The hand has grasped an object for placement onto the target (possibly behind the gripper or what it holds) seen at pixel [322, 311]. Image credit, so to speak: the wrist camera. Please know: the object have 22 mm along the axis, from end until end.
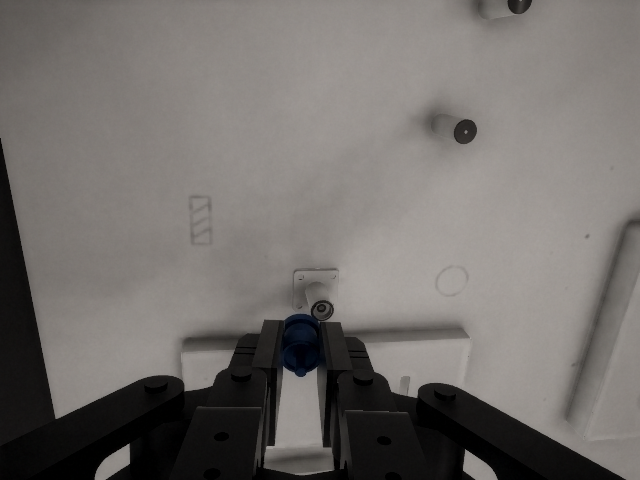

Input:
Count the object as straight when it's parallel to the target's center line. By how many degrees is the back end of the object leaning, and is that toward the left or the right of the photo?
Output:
8°, toward the left.

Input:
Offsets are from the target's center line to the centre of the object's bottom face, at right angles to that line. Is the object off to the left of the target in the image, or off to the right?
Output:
It's off to the left.

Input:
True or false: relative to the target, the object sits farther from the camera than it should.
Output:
True

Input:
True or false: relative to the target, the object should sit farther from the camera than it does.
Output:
False
